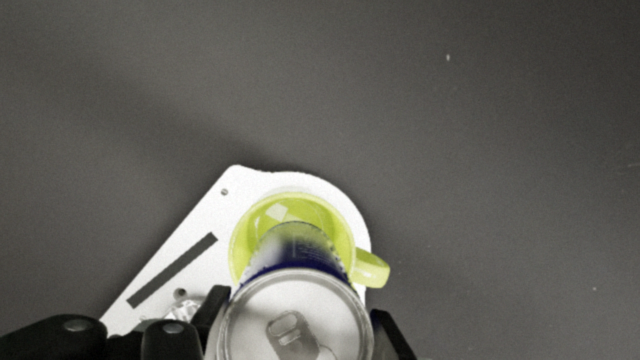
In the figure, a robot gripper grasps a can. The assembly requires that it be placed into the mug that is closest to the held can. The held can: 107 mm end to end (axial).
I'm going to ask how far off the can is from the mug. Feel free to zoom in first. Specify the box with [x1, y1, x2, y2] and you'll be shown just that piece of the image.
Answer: [170, 100, 430, 360]
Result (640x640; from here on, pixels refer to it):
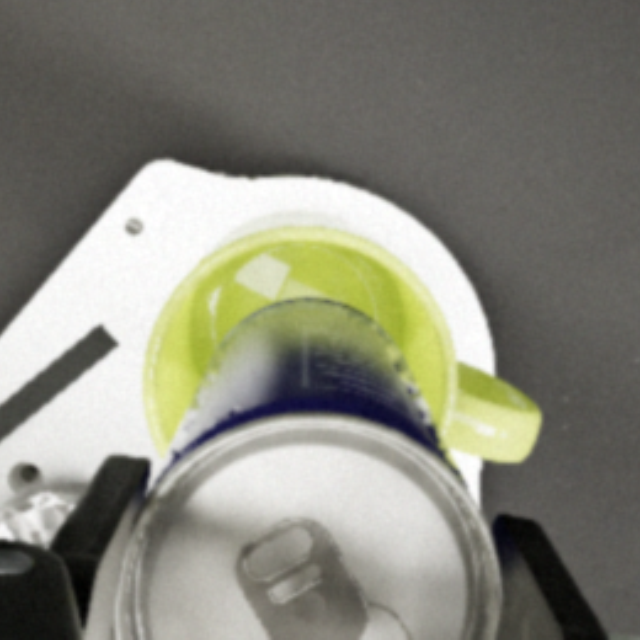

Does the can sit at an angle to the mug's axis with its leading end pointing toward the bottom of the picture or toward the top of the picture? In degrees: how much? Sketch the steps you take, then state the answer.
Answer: Leading end at [307, 402]
50 mm back along its center line: [308, 470]
If it were straight, that would be at [314, 471]
The difference has a component of 1.0 px toward the top of the picture
At about 5.31 px/mm, that's 1.0 / 5.31 = 0.2 mm
Its tail end leans asin(0.2 / 50) = 0° that way
Answer: 0 degrees

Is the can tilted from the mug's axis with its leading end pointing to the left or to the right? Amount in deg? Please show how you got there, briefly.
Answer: Leading end at [307, 402]
50 mm back along its center line: [308, 470]
If it were straight, that would be at [314, 471]
The difference has a component of 5.8 px to the left
At about 5.4 px/mm, that's 5.8 / 5.4 = 1.1 mm
Its tail end leans asin(1.1 / 50) = 1° that way, so its leading end points to the right
Answer: 1 degree right

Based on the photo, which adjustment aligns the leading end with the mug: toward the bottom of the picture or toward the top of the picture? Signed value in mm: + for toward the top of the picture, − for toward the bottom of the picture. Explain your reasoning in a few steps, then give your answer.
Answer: Leading end at [307, 402], mug at [302, 384]
Gap along the axis ≈ 33.4 mm
Pushed straight in, it lands at [304, 370]
Its miss has a component of 14.1 px toward the top of the picture
Scale that way ≈ 3.67 px/mm
Offset = 14.1 / 3.67 = 3.8 mm
Answer: -3.8
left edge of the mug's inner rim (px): [153, 387]
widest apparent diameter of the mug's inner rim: 295 px
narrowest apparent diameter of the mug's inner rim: 285 px
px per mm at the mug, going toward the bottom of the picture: 3.7
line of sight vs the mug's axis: 14 degrees
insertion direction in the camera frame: [-0.09, -0.05, 1.00]
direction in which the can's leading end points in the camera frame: [-0.06, -0.04, 1.00]
